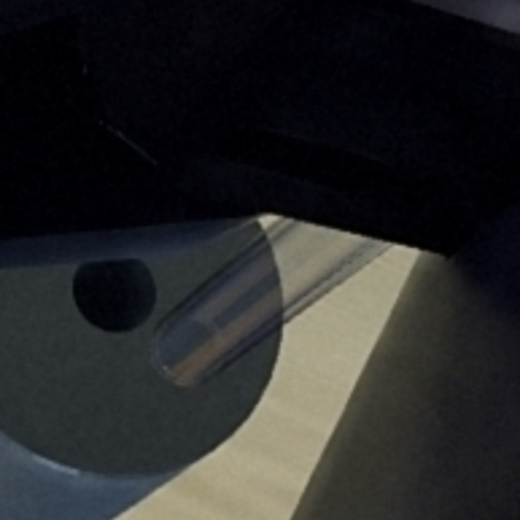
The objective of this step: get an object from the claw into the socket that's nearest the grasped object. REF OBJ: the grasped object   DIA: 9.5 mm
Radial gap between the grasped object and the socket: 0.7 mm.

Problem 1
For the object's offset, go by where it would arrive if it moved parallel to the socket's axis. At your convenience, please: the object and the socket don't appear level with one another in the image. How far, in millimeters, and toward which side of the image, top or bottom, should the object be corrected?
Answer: Toward the top, 6.5 mm
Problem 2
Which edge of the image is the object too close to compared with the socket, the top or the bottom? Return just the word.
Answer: bottom
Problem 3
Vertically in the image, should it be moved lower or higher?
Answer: Higher
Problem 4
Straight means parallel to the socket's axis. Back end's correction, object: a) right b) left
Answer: a
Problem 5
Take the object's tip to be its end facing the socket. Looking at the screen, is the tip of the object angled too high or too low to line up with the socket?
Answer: Too high
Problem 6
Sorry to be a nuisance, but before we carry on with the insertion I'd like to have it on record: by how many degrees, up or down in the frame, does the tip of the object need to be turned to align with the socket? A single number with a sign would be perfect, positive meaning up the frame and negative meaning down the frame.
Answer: -5°
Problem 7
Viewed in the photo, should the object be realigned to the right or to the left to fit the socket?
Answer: Left
